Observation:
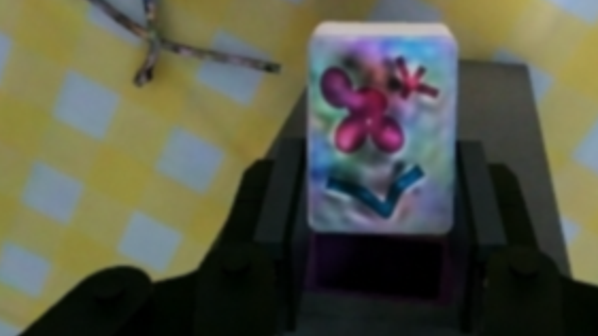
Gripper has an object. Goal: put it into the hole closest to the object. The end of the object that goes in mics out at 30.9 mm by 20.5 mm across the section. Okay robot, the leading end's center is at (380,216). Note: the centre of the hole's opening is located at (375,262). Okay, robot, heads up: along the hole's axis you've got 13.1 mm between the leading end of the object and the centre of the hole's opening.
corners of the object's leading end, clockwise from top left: (316,197), (443,200), (452,237), (308,234)
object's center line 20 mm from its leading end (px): (382,131)
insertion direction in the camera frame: [-0.06, 0.92, 0.40]
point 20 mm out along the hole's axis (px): (378,189)
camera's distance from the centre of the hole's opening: 16.3 cm
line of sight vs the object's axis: 66.0°
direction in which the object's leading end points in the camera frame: [-0.04, 0.97, 0.24]
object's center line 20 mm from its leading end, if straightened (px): (384,137)
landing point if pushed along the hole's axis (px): (377,263)
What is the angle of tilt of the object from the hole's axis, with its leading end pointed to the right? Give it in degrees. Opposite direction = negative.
+1.2
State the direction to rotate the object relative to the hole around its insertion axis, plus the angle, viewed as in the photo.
clockwise, 7.1°
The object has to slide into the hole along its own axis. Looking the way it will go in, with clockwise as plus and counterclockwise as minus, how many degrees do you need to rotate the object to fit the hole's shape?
+7.1°
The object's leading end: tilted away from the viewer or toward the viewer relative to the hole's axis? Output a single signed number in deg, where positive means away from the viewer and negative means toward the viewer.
-9.7
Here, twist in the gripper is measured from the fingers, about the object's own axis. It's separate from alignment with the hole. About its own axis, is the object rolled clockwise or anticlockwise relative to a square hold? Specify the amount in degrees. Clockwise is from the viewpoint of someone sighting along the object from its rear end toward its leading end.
0.4° anticlockwise
